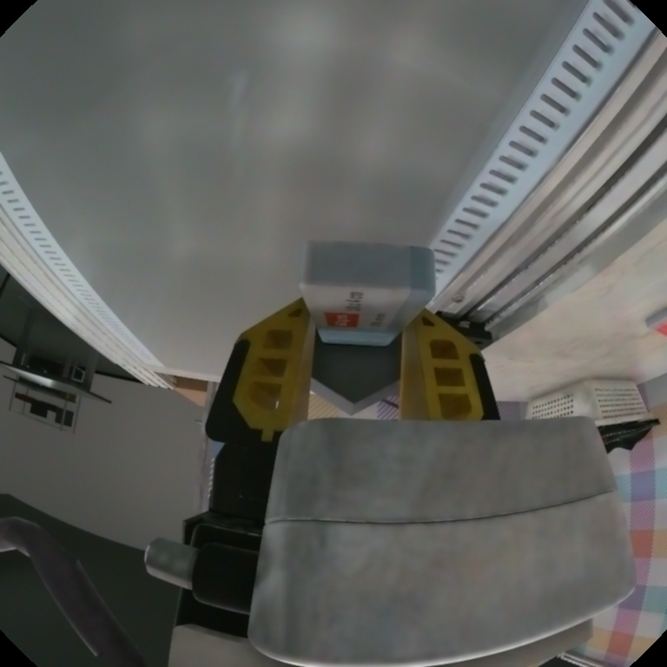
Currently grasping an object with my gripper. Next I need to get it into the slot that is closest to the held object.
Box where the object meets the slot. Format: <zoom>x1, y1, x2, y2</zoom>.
<zoom>220, 150, 510, 440</zoom>
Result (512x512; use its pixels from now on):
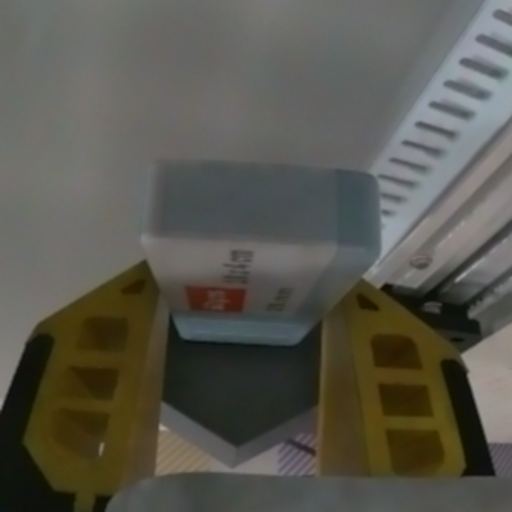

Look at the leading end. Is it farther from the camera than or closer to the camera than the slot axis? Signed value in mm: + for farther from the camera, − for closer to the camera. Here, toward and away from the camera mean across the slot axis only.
0.3

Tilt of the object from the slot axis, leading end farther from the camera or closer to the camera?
Farther

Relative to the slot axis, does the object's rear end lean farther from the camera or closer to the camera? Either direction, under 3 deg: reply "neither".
Closer

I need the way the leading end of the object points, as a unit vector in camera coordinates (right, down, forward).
[0.03, 0.18, 0.98]

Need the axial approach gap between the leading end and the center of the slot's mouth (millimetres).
1.5

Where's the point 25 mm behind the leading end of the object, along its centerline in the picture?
(243, 305)

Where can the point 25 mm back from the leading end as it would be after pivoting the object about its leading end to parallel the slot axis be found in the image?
(244, 285)

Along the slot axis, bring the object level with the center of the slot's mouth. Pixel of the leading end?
(239, 323)

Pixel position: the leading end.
(239, 321)

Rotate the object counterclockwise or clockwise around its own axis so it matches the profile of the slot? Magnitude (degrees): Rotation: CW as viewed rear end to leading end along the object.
1 deg counterclockwise

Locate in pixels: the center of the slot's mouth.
(240, 324)
